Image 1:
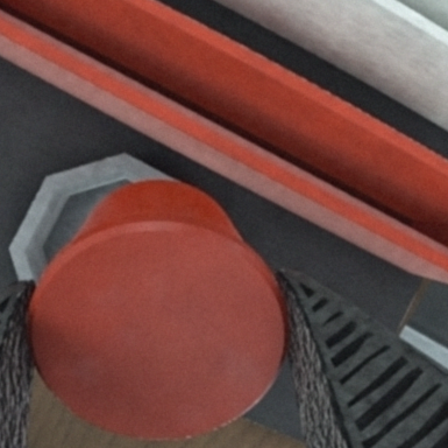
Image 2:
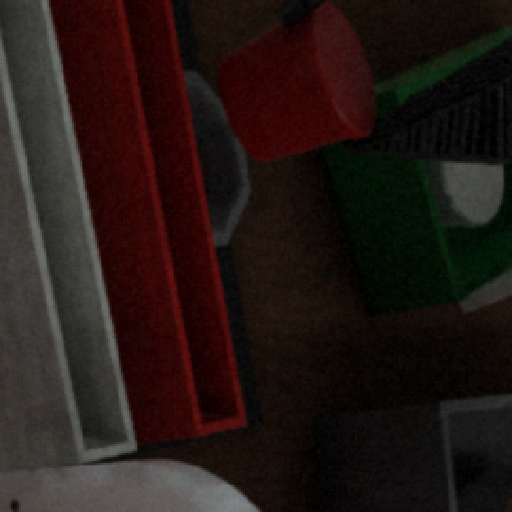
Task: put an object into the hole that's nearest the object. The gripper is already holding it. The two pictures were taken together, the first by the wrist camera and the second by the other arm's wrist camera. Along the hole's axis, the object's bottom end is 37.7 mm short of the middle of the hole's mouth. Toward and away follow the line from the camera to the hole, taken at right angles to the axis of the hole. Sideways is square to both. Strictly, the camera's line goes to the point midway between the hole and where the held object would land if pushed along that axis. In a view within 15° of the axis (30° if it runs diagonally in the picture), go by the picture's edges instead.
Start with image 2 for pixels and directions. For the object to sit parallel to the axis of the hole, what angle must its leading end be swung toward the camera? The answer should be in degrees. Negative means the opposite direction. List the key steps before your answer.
Leading end at (246, 109)
30 mm back along its center line: (333, 71)
If it were straight, that would be at (322, 86)
The difference has a component of 19.4 px away from the camera
At about 2.16 px/mm, that's 19.4 / 2.16 = 9.0 mm
Its tail end leans asin(9.0 / 30) = 17° that way, so its leading end points toward the camera
Final answer: -17
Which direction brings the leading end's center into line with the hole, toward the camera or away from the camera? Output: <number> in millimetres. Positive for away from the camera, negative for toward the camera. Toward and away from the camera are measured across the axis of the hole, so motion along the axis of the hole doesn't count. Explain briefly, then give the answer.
Leading end at (246, 109), hole at (189, 160)
Gap along the axis ≈ 37.7 mm
Pushed straight in, it lands at (160, 135)
Its miss has a component of 20.5 px toward the camera
Scale that way ≈ 2.19 px/mm
Offset = 20.5 / 2.19 = 9.4 mm
Final answer: 9.4
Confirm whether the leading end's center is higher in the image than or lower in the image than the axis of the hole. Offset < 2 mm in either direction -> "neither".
higher
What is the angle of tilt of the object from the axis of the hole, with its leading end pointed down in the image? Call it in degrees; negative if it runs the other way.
6
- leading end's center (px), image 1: (158, 254)
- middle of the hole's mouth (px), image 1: (114, 261)
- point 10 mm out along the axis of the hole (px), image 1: (111, 265)
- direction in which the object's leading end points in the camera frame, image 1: [-0.07, -0.21, 0.98]
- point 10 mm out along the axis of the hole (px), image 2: (211, 154)
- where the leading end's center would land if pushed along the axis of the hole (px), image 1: (159, 240)
